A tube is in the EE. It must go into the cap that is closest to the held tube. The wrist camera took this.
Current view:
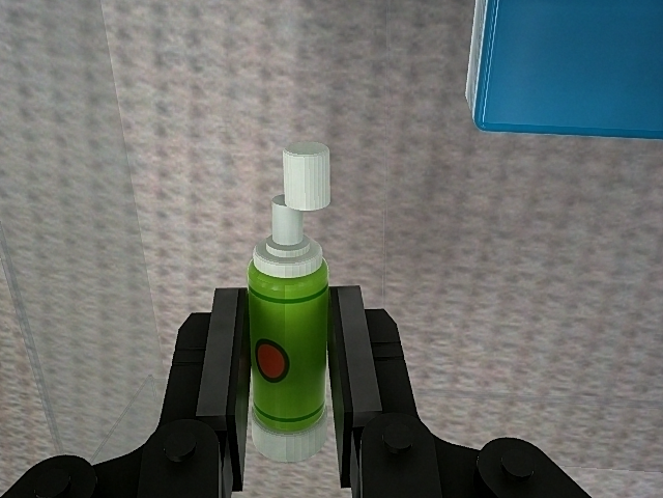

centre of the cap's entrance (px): [307, 201]
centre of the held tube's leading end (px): [287, 199]
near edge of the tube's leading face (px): [287, 206]
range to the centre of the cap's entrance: 13.0 cm
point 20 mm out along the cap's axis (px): [309, 286]
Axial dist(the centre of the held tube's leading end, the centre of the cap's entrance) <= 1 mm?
yes
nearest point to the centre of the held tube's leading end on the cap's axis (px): [307, 202]
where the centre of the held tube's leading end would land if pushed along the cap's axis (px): [287, 199]
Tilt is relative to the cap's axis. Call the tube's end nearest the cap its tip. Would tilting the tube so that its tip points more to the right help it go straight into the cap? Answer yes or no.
no
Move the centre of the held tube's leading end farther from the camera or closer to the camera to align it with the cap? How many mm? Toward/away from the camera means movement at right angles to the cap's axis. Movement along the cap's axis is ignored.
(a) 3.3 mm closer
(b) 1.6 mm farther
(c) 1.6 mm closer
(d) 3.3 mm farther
c
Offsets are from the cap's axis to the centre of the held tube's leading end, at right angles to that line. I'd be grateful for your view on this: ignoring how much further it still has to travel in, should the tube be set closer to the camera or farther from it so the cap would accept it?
closer
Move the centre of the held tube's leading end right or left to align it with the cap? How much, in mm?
right, 4.0 mm
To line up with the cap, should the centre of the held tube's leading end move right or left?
right
